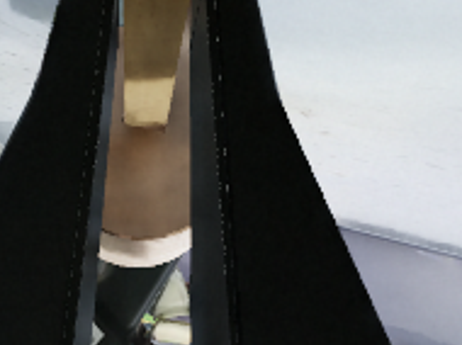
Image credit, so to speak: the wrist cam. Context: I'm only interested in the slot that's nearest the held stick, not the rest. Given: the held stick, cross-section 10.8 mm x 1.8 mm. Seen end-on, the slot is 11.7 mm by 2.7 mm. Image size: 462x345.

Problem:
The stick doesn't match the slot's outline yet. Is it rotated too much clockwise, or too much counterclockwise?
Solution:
It's rotated too much counterclockwise.

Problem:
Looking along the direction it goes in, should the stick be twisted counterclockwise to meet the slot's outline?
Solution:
No.

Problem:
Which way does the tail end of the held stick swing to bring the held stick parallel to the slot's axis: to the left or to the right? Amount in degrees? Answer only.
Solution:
0 degrees

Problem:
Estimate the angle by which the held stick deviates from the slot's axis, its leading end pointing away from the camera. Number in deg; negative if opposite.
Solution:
3

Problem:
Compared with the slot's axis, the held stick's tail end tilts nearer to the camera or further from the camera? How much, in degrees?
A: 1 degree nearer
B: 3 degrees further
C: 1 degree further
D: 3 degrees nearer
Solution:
D

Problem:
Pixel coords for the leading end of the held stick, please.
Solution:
[145, 122]

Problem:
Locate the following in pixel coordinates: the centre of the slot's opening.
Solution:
[144, 122]

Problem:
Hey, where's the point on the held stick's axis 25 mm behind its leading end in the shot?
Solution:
[147, 98]

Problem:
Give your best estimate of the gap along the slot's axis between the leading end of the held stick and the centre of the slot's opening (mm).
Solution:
1

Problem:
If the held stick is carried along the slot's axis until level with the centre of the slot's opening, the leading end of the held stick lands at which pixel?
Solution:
[145, 123]

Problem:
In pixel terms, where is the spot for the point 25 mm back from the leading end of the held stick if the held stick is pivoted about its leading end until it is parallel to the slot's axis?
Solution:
[148, 93]

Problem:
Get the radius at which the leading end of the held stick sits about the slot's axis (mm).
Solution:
1
